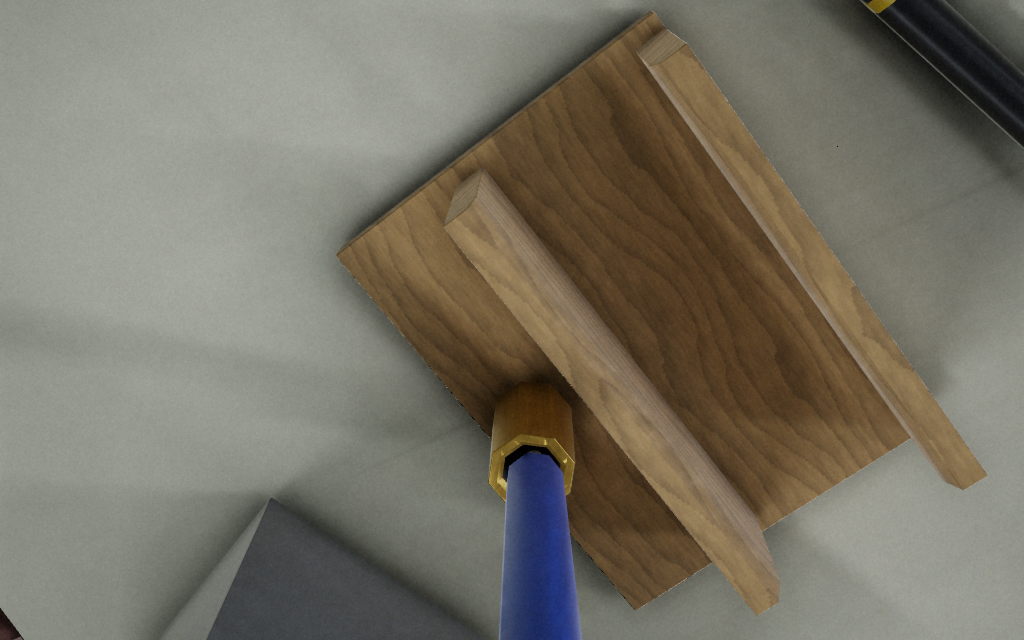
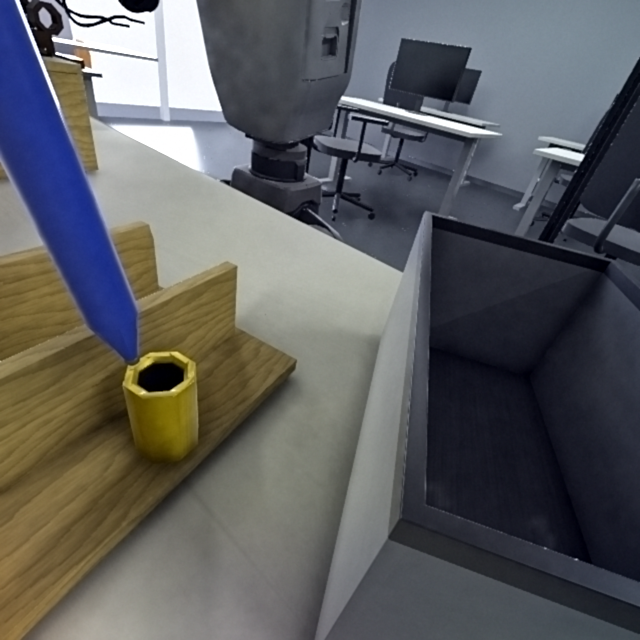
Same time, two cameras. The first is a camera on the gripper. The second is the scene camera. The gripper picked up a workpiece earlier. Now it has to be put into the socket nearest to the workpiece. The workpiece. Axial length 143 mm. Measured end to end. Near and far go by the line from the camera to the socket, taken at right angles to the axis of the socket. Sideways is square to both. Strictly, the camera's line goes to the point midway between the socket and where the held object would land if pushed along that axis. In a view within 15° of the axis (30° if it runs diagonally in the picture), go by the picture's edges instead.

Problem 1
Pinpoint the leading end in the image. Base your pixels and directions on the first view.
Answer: [533, 456]

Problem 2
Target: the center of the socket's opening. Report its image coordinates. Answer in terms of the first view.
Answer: [531, 473]

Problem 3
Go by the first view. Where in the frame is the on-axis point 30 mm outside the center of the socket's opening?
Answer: [531, 551]

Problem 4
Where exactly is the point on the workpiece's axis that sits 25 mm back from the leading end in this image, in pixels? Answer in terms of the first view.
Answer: [535, 497]

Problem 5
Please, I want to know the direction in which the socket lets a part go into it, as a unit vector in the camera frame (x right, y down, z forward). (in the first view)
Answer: [0.02, -0.33, 0.94]

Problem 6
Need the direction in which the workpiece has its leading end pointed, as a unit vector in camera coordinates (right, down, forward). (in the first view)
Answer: [0.01, -0.16, 0.99]

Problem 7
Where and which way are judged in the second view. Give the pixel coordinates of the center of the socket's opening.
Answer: [160, 373]

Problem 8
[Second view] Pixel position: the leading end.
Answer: [134, 363]

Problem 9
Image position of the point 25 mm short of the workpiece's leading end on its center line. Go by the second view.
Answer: [96, 278]

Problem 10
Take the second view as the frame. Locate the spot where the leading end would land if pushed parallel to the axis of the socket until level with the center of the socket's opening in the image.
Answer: [136, 375]

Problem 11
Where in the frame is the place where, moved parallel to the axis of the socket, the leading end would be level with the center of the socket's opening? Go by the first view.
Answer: [533, 447]

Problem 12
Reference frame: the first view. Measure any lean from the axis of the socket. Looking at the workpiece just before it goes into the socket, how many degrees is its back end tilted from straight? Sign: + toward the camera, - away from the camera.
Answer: +10.1°

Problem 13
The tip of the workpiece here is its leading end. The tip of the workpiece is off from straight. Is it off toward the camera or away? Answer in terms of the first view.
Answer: away

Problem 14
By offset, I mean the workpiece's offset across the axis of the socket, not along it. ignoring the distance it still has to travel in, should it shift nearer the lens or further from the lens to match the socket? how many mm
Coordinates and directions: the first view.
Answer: further from the lens, 6 mm

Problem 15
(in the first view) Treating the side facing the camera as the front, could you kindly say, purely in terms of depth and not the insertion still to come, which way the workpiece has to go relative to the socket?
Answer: Toward the back
